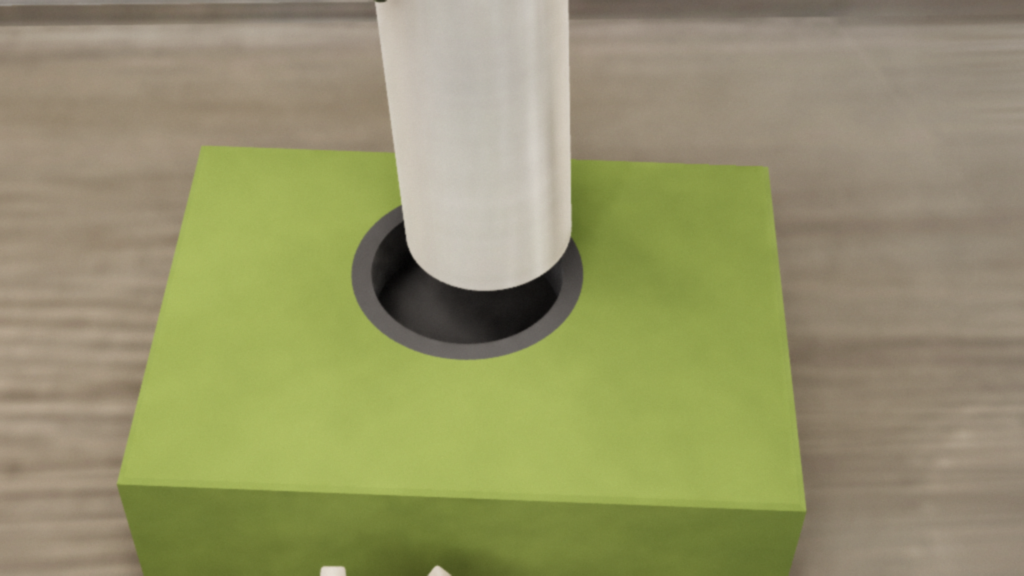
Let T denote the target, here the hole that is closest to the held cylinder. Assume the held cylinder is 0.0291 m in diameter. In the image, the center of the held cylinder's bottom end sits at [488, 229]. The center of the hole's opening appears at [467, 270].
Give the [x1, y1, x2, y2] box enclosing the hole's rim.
[371, 203, 563, 343]
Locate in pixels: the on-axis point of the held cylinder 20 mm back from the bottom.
[482, 146]
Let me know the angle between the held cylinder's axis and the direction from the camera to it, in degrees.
44
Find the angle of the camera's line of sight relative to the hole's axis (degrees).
43
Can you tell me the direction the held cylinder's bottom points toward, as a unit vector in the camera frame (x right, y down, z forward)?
[0.04, 0.66, 0.75]
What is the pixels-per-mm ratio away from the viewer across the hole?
4.2
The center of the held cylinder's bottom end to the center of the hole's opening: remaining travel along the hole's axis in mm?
4.4 mm
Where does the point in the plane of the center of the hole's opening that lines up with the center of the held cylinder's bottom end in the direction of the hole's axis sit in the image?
[488, 246]
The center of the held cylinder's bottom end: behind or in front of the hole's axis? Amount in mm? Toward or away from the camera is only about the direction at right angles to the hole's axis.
5.8 mm behind
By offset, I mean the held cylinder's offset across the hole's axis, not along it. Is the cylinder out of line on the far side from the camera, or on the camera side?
On the far side from the camera, 5.8 mm.
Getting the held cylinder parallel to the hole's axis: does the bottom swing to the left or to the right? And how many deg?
3° left
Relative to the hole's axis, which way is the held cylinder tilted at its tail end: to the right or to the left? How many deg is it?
3° left
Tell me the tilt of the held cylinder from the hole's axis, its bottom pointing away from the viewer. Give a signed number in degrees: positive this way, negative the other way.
1
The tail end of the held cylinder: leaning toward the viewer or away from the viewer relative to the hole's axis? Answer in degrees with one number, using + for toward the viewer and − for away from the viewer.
1
